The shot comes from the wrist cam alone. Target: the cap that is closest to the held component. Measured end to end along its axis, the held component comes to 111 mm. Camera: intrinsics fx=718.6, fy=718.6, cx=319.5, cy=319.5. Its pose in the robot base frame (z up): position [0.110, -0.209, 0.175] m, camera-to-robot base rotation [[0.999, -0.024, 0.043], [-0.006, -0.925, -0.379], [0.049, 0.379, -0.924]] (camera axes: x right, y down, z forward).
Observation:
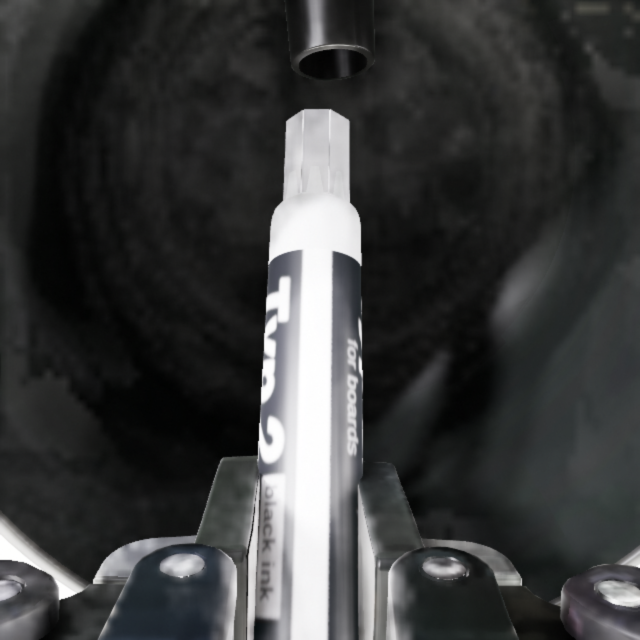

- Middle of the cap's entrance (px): (333, 64)
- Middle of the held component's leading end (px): (318, 128)
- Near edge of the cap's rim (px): (332, 48)
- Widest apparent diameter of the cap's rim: 69 px
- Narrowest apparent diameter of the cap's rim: 29 px
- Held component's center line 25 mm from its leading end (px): (315, 242)
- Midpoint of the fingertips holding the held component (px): (308, 516)
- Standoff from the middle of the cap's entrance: 10 mm
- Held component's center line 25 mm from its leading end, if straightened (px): (325, 253)
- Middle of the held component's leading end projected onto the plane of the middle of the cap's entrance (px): (315, 77)

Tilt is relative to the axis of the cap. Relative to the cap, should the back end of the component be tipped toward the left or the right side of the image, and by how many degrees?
Toward the right side, 4 degrees

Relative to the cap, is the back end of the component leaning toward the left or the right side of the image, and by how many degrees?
Toward the left side, 4 degrees

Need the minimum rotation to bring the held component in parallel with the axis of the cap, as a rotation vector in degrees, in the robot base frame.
[16, 3, 4]

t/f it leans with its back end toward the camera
true

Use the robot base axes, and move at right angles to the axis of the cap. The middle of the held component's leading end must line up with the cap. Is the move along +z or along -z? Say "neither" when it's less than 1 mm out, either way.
+z

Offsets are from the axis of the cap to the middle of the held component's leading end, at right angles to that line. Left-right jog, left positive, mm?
-4 mm

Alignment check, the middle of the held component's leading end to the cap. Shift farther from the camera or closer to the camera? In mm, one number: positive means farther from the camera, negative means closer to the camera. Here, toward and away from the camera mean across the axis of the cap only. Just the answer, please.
-5

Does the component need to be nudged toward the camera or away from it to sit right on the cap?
Toward it

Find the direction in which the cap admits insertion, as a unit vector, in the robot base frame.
[-0.03, 0.89, -0.45]

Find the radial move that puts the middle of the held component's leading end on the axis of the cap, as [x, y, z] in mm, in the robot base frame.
[3.2, 2.6, 5.0]
